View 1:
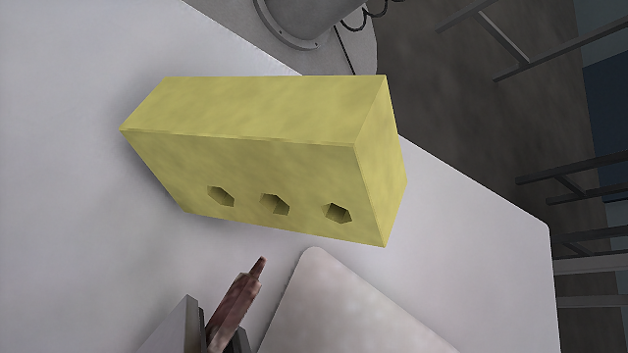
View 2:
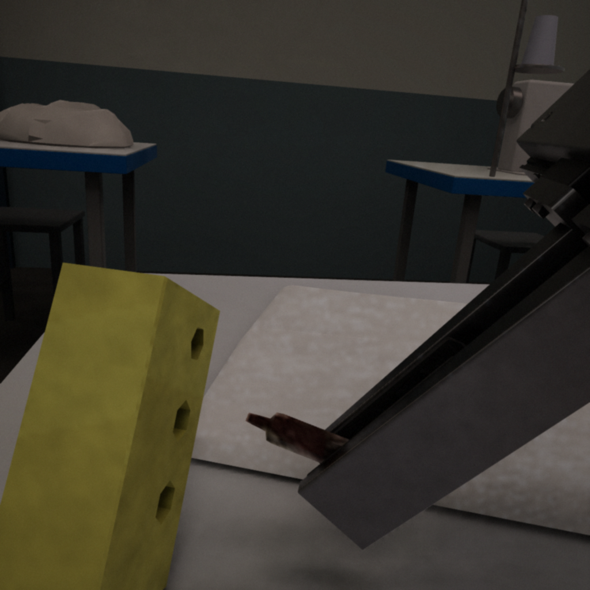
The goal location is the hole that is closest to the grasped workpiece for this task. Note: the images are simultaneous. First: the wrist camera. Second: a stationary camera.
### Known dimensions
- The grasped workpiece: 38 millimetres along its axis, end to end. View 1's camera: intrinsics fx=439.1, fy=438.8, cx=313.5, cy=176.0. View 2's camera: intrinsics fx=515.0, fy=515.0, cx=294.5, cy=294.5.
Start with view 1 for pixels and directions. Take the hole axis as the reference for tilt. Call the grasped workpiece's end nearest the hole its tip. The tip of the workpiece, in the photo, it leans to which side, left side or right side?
right
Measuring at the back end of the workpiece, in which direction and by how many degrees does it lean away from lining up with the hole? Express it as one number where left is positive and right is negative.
+4°
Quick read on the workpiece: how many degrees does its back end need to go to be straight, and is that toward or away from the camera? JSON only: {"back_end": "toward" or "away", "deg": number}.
{"back_end": "toward", "deg": 14}
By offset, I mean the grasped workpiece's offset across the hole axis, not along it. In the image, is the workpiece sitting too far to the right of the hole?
Yes
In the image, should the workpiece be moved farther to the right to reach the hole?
No
